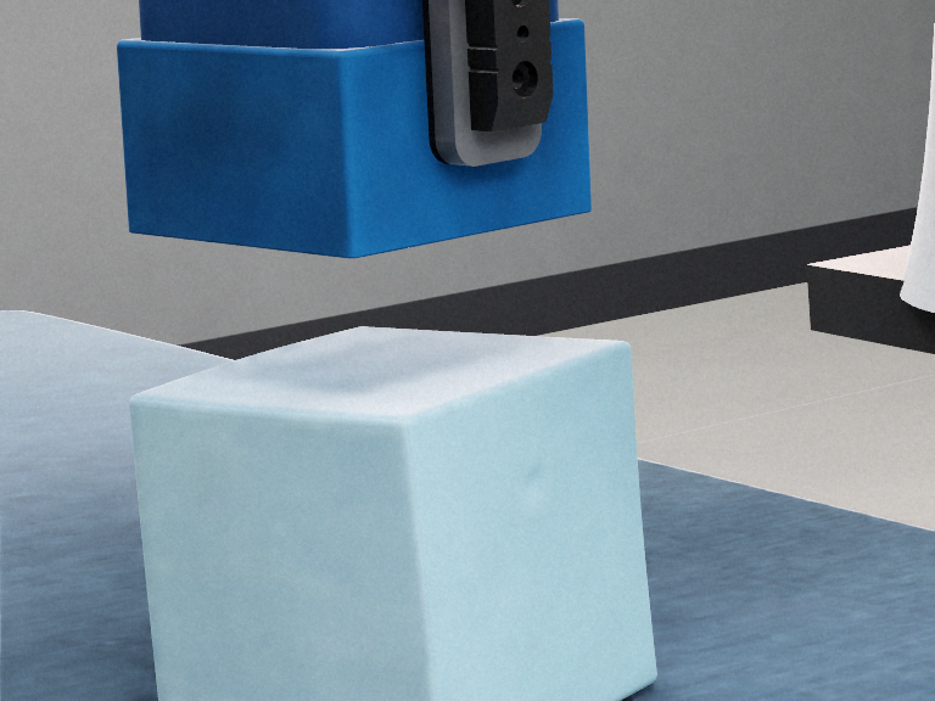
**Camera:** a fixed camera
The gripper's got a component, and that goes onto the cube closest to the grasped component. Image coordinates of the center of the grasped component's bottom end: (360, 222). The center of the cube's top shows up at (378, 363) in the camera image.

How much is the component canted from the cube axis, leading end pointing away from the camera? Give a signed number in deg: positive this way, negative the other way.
0
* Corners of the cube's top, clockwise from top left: (124, 391), (357, 321), (627, 335), (403, 412)
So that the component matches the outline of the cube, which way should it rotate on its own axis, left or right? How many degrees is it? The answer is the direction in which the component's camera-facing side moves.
Right, 8 degrees
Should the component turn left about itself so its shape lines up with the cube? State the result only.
No
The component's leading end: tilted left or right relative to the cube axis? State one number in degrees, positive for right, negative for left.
-2
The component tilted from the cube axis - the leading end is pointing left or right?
Left
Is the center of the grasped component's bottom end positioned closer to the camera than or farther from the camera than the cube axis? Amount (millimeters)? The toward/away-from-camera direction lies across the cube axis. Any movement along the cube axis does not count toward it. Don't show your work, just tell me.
Farther, 6 mm
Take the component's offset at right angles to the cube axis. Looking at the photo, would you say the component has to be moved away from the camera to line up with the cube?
No
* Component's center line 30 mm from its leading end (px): (351, 62)
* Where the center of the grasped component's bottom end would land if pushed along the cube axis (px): (372, 358)
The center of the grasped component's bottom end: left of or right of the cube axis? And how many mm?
Left, 1 mm
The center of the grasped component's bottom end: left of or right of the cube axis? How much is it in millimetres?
Left, 1 mm
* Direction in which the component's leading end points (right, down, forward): [0.05, 0.98, 0.19]
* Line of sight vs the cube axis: 79 degrees
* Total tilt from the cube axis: 2 degrees
